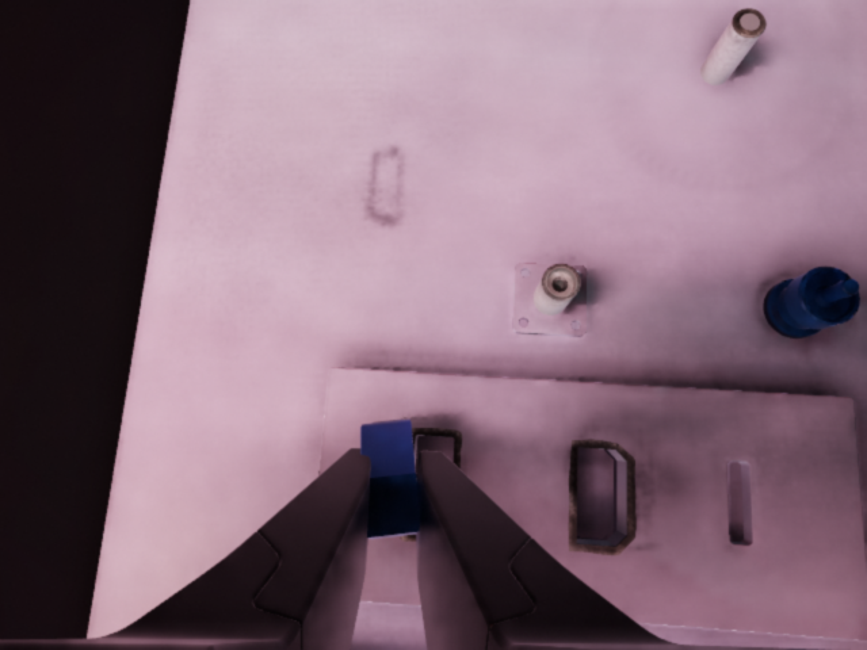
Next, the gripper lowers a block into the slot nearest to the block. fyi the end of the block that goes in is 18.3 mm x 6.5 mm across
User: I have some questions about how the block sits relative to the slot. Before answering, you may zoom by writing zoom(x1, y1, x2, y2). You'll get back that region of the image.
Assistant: zoom(290, 320, 520, 550)
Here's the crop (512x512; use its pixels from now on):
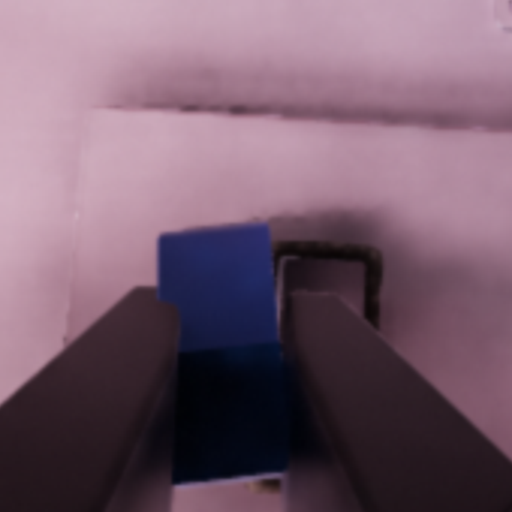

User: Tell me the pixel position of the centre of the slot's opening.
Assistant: [316, 365]

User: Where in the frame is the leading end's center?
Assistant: [226, 322]

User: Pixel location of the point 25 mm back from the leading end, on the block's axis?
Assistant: [225, 407]

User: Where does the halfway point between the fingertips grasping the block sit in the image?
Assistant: [222, 348]

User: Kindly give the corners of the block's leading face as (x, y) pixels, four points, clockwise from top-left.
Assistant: [181, 228], [251, 220], [270, 415], [200, 423]

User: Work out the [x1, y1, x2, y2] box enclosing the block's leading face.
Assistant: [181, 220, 270, 423]

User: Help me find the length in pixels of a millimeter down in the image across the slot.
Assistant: 10.5

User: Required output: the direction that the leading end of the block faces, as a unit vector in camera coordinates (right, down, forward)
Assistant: [-0.07, -0.02, 1.00]

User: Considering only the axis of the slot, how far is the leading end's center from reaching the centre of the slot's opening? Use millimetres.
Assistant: Can't tell exactly from nearly end-on: roughly 0 to 11 mm. A look from the side would help.

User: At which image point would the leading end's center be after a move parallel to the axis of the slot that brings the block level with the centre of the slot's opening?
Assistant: [234, 319]

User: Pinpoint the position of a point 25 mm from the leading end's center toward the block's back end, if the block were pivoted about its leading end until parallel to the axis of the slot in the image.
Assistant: [190, 331]

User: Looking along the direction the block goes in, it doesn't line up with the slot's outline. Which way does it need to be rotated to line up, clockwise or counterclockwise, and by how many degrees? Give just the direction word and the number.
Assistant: clockwise 9.4

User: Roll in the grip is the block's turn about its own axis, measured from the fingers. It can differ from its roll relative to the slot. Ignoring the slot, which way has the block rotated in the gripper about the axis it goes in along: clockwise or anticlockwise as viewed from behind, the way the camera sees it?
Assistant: anticlockwise

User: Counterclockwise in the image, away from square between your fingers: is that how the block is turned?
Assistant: Yes

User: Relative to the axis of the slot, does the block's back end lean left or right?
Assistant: right

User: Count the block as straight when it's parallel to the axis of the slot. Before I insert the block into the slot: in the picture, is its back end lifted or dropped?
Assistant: Dropped

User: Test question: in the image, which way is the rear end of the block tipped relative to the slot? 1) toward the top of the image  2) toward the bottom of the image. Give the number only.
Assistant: 2

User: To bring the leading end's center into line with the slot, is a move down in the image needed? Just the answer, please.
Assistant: yes

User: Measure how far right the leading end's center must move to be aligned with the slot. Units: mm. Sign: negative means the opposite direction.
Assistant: 8.0
